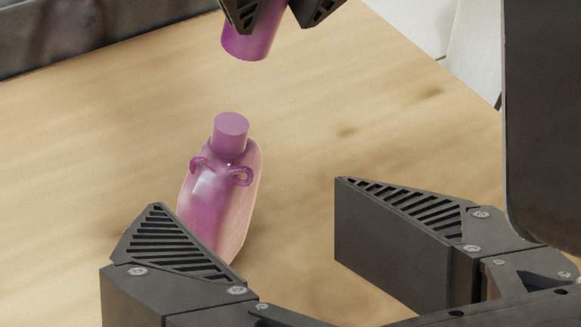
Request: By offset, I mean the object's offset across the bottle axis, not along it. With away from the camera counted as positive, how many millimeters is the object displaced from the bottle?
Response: -1.6 mm
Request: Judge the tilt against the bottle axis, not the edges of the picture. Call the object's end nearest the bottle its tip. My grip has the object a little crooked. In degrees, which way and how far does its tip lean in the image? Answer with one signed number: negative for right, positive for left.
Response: 5.7°
